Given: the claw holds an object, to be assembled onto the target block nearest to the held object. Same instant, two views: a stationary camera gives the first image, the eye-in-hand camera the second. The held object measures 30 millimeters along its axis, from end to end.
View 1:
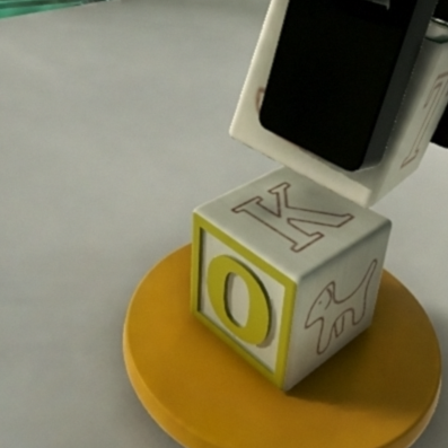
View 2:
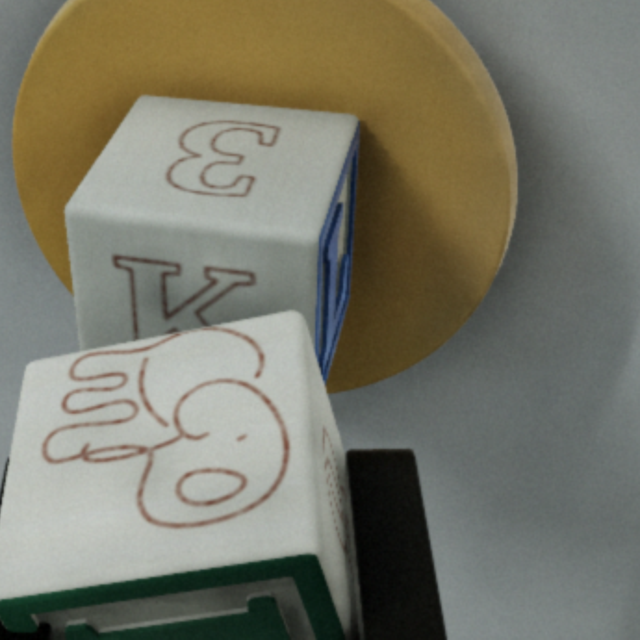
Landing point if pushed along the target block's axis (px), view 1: [317, 211]

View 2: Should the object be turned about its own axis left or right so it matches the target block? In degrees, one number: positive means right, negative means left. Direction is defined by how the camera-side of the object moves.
13

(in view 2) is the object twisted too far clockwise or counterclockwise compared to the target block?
counterclockwise
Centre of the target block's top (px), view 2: [190, 327]

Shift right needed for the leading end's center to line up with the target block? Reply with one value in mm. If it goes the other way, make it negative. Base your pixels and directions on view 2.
-5

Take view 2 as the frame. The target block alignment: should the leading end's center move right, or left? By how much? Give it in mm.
Left, 5 mm
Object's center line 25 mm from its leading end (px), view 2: [194, 620]

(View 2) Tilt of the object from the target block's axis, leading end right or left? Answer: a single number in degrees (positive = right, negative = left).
-15

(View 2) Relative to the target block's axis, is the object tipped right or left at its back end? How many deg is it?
Right, 15 degrees
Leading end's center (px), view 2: [197, 426]
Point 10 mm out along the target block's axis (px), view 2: [166, 379]

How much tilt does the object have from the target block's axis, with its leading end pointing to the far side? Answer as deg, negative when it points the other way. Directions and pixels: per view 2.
0
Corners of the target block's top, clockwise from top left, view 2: [59, 205], [320, 236], [312, 441], [81, 403]
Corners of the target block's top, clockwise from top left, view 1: [189, 207], [287, 160], [396, 219], [299, 283]
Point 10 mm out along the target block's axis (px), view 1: [297, 172]
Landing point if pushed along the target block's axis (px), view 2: [227, 351]
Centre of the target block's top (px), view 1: [292, 213]

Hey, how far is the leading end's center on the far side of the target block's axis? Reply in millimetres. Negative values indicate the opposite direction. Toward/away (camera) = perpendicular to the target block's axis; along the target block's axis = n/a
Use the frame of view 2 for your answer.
1

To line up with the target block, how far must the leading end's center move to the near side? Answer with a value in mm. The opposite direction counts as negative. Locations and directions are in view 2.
1
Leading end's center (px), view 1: [325, 155]

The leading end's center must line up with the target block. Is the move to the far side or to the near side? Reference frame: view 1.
Near side

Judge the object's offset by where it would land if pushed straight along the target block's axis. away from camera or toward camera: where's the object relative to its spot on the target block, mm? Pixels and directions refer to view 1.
away from camera, 2 mm

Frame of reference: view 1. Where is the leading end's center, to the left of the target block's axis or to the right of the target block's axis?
Right

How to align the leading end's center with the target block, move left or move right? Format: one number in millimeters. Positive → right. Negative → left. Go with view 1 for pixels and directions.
-5
